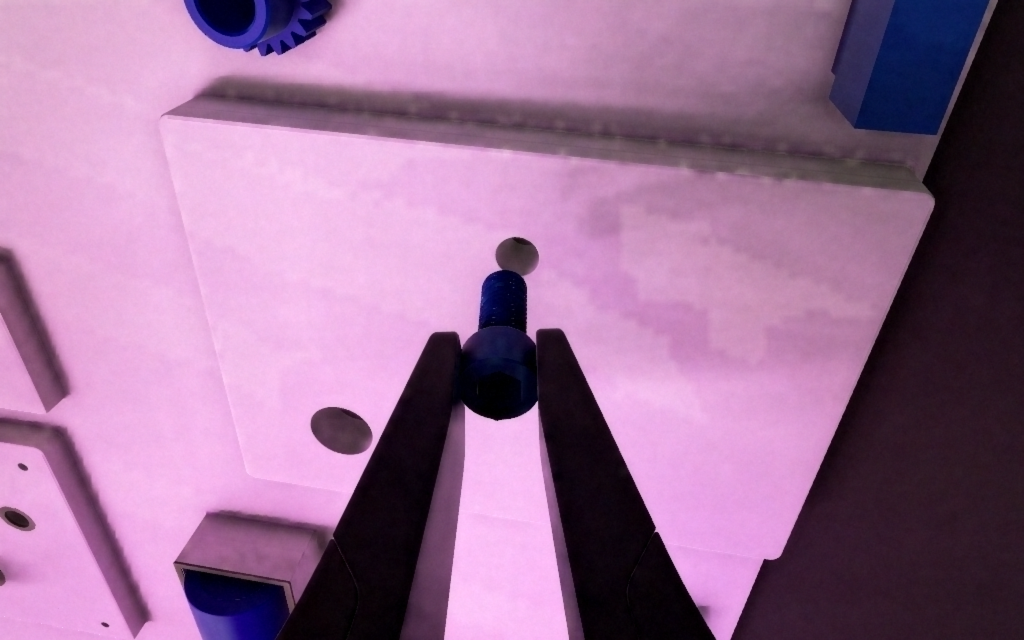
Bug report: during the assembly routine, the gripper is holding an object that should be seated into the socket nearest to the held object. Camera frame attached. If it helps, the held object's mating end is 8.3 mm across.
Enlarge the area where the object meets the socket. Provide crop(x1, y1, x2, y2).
crop(380, 170, 610, 400)
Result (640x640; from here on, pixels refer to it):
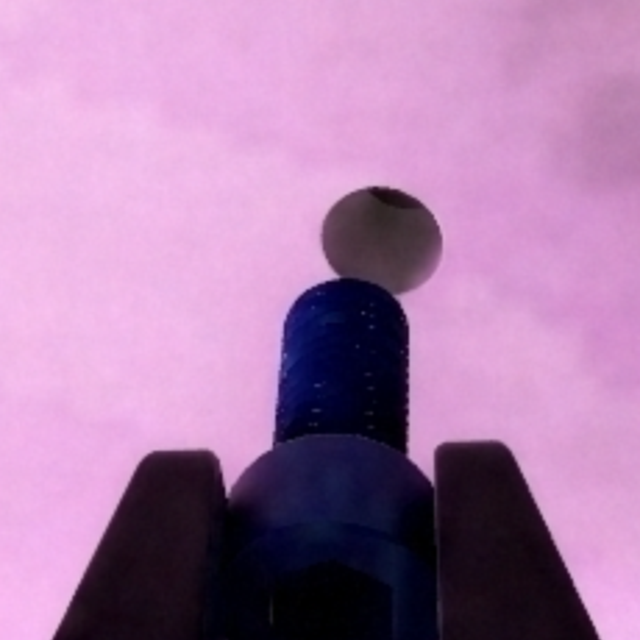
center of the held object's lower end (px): (346, 326)
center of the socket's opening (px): (382, 242)
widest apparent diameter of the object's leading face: 125 px
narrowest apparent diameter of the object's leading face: 104 px
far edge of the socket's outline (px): (366, 292)
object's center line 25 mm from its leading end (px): (329, 570)
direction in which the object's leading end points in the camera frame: [0.03, -0.58, 0.81]
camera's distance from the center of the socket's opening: 14.1 cm
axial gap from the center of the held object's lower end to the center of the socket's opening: 16.9 mm
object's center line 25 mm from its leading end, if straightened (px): (272, 558)
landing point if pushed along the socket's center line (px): (384, 208)
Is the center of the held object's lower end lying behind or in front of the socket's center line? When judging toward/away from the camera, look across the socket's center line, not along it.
in front
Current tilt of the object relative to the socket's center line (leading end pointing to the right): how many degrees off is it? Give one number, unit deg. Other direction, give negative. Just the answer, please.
-7
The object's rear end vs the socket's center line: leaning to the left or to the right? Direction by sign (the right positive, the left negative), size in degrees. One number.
7
